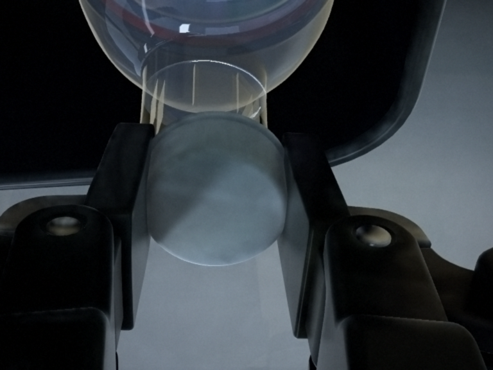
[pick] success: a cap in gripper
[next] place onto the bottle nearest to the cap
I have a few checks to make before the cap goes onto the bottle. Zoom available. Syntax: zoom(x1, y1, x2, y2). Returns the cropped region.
zoom(60, 50, 270, 260)
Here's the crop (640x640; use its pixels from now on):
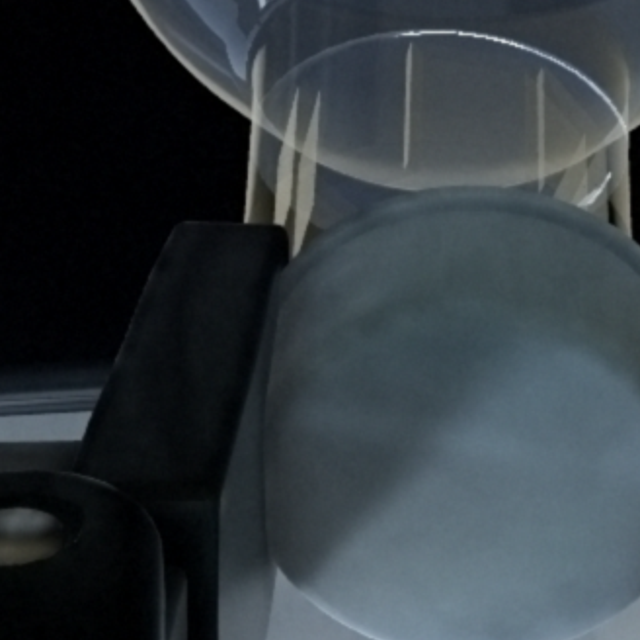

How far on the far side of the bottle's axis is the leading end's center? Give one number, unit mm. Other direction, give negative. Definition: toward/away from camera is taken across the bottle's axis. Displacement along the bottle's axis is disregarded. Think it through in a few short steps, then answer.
Leading end at [475, 382], bottle at [438, 261]
Gap along the axis ≈ 7.2 mm
Pushed straight on, it lands at [475, 287]
Its miss has a component of 25.1 px to the far side
Scale that way ≈ 8.21 px/mm
Offset = 25.1 / 8.21 = 3.1 mm
Answer: 3.1

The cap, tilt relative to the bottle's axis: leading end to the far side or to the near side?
far side

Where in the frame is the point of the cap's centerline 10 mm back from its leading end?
[473, 477]

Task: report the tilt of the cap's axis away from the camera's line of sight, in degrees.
35 degrees

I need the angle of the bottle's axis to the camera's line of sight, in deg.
57 degrees

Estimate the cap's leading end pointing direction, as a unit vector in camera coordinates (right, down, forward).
[-0.03, -0.59, 0.81]

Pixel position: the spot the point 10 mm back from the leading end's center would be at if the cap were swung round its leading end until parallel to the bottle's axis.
[474, 523]

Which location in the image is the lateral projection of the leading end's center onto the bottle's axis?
[436, 358]

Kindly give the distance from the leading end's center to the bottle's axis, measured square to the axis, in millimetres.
3.9 mm
